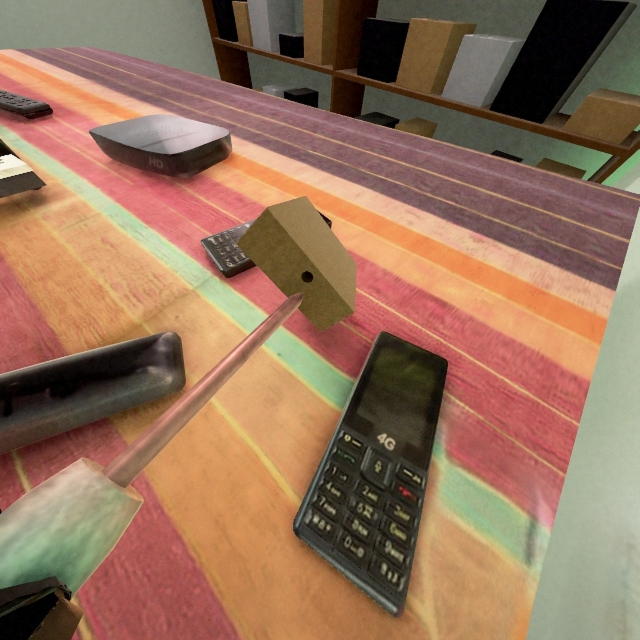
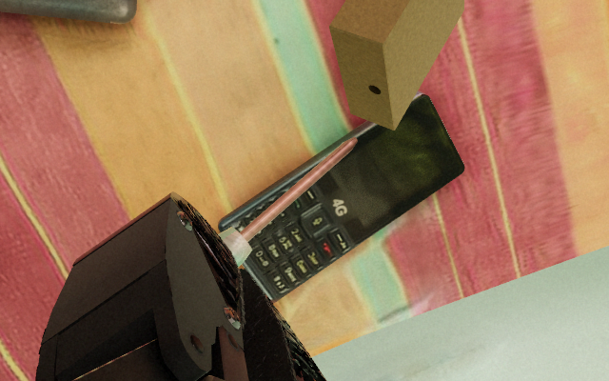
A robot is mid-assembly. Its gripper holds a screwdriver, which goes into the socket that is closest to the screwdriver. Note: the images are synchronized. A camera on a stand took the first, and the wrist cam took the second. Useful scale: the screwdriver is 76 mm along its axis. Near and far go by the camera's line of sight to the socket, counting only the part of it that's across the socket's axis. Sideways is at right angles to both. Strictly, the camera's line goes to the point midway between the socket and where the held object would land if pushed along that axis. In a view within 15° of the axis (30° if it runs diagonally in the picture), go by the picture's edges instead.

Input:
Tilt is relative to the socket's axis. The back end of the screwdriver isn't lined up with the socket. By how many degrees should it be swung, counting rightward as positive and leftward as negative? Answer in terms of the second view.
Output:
+16.6°
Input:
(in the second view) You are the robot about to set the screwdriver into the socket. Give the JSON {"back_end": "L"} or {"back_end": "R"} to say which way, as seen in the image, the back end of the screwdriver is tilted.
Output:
{"back_end": "L"}
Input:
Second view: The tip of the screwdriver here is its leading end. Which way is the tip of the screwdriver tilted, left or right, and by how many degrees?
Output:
Right, 16.6 degrees
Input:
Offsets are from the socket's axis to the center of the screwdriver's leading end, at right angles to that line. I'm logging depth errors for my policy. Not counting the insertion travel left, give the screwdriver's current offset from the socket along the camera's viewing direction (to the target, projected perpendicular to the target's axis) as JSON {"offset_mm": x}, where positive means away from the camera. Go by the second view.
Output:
{"offset_mm": -1.7}
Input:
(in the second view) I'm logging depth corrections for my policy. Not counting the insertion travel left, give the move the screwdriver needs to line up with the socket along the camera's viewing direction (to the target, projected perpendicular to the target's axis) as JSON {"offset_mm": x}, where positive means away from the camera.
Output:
{"offset_mm": 1.7}
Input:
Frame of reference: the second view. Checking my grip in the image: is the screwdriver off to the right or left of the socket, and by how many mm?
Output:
Right, 3.1 mm
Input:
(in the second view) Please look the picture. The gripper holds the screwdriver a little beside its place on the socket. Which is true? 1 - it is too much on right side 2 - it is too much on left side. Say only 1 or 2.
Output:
1
